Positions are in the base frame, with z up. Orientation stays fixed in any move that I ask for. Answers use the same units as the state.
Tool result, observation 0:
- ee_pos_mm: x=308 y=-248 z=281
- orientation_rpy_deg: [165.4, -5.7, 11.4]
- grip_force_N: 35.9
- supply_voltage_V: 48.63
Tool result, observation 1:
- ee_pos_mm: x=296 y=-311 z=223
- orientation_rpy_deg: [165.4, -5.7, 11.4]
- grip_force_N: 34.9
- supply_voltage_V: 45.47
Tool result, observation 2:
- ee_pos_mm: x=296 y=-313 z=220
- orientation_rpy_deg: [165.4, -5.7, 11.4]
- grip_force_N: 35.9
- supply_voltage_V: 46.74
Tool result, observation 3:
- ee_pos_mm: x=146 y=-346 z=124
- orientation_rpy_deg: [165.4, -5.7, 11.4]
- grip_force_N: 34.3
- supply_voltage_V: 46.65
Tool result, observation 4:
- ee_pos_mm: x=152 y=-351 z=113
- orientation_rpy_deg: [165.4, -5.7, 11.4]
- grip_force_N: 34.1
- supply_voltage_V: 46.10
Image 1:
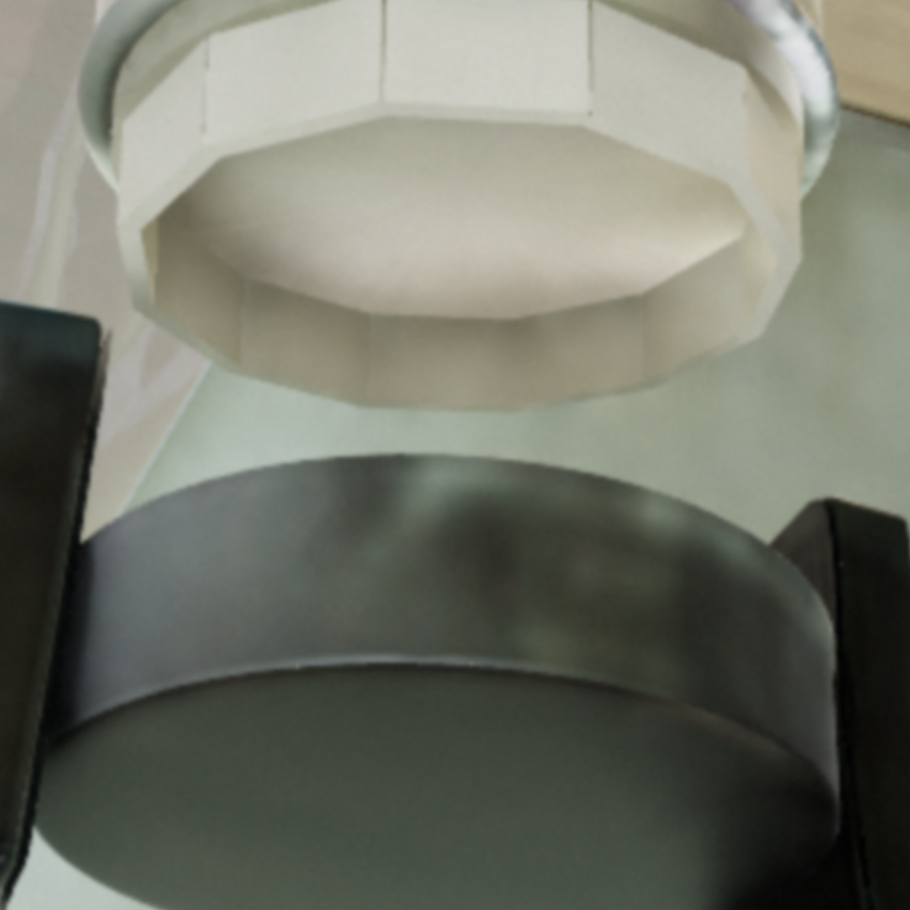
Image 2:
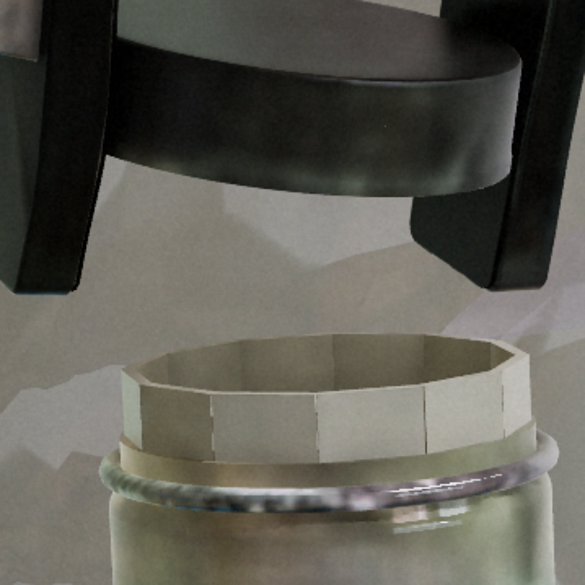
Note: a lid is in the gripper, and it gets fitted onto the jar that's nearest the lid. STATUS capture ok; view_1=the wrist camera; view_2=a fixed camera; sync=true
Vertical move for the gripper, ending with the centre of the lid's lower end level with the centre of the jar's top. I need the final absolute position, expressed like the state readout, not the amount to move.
x=152 y=-351 z=89

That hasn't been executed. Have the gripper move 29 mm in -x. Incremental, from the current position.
x=-29 y=0 z=0

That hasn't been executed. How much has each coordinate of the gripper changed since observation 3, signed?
x=6 y=-5 z=-11

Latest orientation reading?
[165.4, -5.7, 11.4]
